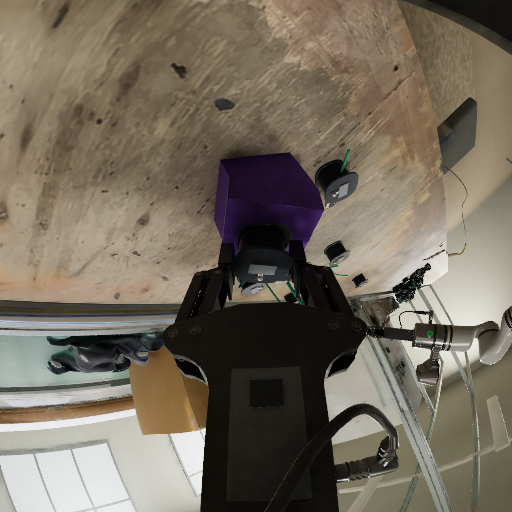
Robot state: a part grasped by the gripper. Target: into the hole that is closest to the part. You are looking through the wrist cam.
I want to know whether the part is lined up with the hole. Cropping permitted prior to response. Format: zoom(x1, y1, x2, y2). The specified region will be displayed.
zoom(180, 170, 340, 330)
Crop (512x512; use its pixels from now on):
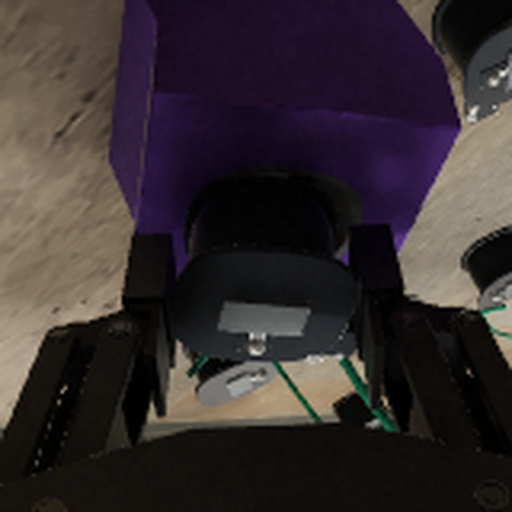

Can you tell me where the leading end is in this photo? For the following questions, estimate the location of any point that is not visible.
[260, 228]

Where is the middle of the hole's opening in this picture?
[275, 225]

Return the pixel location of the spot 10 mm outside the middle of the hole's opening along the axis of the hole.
[277, 264]

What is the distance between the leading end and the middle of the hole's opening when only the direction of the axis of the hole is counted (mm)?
2 mm

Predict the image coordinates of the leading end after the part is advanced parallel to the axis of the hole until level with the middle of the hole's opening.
[259, 220]

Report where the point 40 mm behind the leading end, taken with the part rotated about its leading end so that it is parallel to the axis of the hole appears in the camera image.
[267, 402]

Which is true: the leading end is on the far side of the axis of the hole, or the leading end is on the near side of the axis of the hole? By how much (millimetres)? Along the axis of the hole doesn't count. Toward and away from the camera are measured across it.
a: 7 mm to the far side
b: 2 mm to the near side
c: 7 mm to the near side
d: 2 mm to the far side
b

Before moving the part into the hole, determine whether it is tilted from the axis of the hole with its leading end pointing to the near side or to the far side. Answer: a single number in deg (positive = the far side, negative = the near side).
+3.5

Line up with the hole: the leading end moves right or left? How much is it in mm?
Right, 3 mm

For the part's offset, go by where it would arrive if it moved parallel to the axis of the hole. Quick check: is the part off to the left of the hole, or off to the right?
It's off to the left.

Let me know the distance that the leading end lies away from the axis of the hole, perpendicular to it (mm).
4 mm
